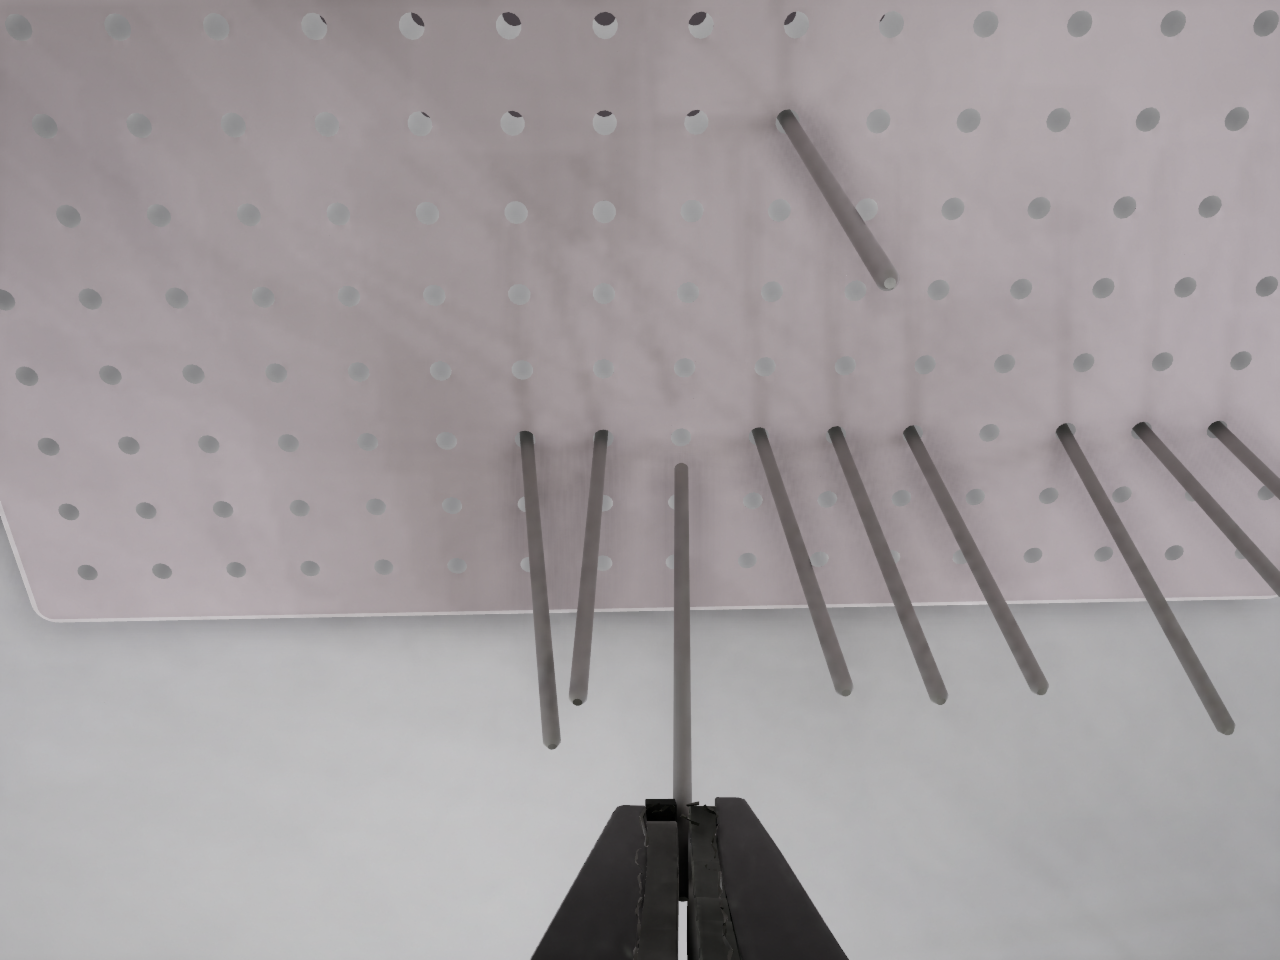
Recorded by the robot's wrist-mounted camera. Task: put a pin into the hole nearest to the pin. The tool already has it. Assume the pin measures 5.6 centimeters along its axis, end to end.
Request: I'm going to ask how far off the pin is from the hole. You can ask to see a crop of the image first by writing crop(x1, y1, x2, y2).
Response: crop(500, 370, 780, 650)
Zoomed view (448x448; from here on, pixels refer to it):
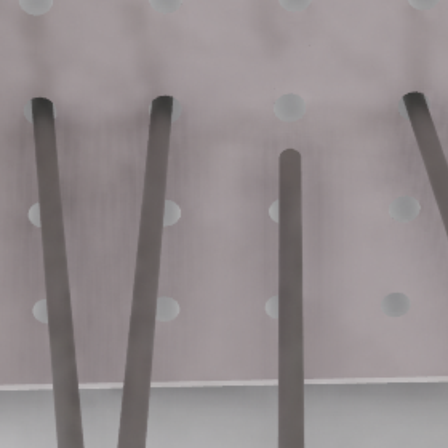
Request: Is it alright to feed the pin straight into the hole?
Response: No. Swing the pin's tail end 5° right and 9° towards the camera, pivoting on its leading end. Then slide it straight in.
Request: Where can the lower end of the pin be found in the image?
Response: x=290, y=152
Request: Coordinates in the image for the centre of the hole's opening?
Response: x=289, y=108
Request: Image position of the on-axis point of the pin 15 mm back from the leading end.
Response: x=290, y=291
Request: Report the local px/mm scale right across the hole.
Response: 12.6
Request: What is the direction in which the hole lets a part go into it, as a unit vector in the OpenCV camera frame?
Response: [-0.03, -0.53, 0.85]
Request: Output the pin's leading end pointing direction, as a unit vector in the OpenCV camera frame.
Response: [0.03, -0.66, 0.76]
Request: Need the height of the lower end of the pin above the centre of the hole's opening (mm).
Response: 7
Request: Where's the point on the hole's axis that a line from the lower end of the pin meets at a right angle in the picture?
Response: x=295, y=152
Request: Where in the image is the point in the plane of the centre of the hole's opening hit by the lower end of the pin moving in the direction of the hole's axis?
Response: x=284, y=107
